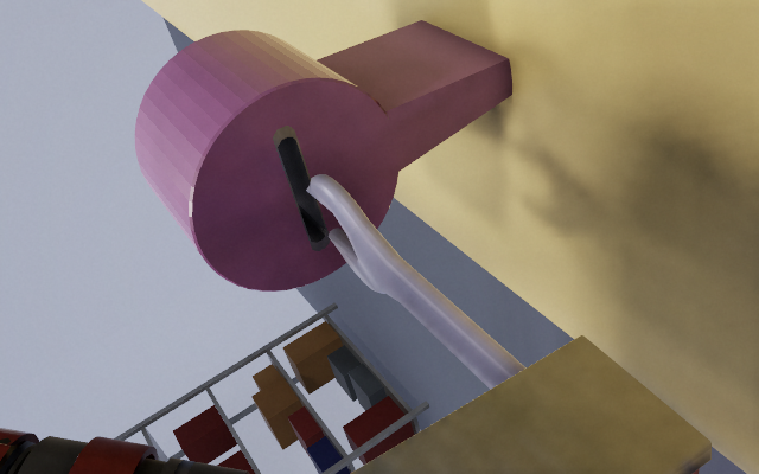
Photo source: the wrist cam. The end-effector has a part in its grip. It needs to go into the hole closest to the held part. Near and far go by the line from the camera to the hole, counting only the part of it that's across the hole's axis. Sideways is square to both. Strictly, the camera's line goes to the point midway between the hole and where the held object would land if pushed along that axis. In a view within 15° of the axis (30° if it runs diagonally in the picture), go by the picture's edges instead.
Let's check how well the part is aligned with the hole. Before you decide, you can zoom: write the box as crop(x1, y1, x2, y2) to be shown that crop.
crop(180, 0, 570, 390)
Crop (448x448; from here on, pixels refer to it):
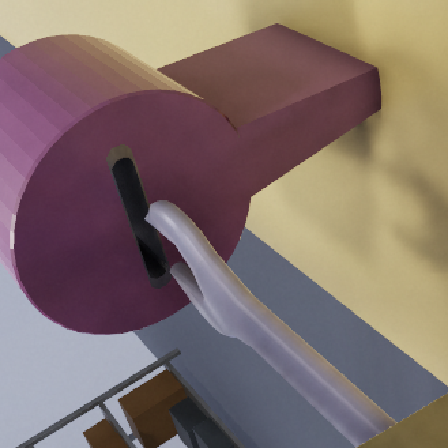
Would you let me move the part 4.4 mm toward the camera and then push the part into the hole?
No. Tilt the part's tail end 5° away from the camera, pivoting on its leading end. Roll it 4° clockwise, as seen from its tail end. Then make that move, and slide it straight in.
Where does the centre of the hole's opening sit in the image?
(141,221)
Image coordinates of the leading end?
(162,238)
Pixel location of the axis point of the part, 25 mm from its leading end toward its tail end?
(217,290)
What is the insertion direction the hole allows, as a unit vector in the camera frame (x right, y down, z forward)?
[-0.54, -0.47, 0.70]
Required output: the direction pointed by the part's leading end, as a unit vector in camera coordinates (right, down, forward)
[-0.49, -0.43, 0.76]
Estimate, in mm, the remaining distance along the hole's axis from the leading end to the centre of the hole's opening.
3.7 mm
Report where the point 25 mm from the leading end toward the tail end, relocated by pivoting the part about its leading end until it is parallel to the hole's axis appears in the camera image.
(223,294)
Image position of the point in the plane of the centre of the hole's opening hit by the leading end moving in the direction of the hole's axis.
(154,231)
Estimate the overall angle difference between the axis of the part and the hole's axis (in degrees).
5
